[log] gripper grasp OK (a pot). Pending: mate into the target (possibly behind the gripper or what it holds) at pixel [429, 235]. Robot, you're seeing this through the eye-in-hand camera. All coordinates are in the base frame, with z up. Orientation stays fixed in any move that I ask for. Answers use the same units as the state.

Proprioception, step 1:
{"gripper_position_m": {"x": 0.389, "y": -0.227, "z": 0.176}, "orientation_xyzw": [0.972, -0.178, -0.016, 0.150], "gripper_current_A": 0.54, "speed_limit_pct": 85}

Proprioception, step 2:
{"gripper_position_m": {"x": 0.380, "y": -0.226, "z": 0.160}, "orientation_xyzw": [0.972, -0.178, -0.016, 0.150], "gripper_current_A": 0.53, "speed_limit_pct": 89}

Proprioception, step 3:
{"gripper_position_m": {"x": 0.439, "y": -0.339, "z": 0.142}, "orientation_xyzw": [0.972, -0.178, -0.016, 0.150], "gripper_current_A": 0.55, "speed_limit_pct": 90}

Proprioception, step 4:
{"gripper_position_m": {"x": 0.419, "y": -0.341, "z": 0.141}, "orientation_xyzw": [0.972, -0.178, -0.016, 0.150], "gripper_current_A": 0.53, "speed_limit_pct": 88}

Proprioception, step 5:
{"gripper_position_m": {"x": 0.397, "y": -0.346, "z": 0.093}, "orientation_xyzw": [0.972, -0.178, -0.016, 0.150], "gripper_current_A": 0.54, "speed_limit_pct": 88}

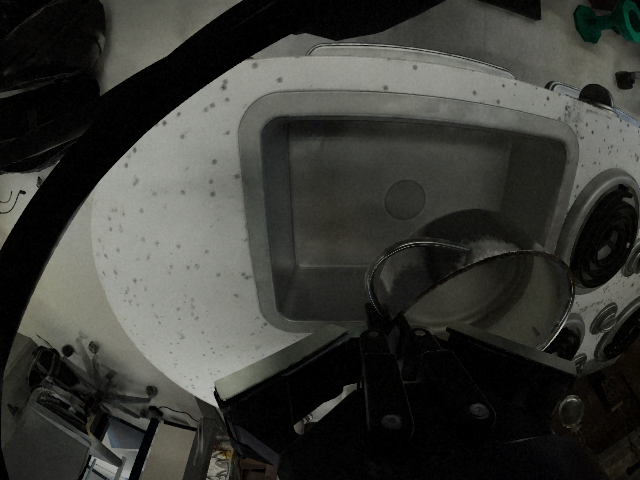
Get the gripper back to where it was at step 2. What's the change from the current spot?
{"x": -0.017, "y": 0.120, "z": 0.067}
